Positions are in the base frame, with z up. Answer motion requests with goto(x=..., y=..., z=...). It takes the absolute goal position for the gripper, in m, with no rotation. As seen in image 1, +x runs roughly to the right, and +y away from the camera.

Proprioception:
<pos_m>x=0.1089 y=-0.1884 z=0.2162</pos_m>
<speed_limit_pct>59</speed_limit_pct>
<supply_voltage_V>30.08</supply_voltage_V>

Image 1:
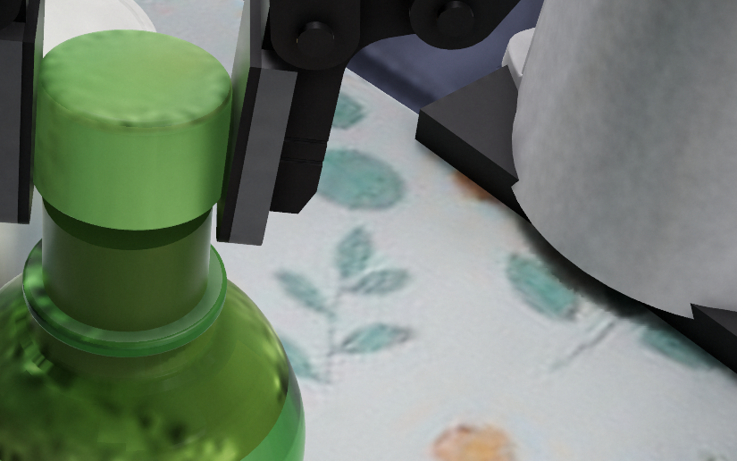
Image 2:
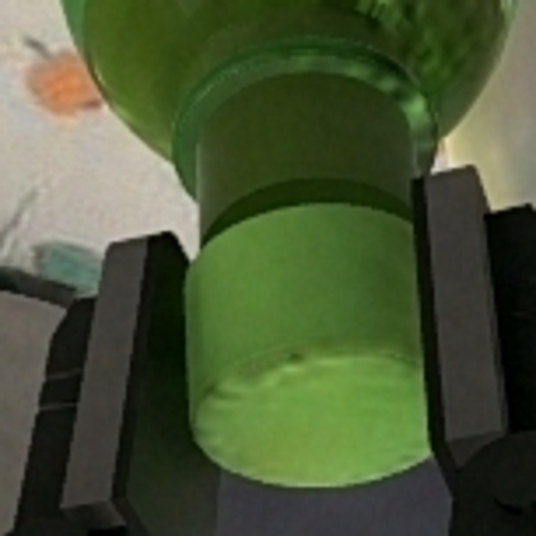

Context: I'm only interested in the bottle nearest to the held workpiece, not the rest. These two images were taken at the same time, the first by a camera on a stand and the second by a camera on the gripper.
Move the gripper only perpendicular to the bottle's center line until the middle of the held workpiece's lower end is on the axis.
goto(x=0.1089, y=-0.1883, z=0.2162)
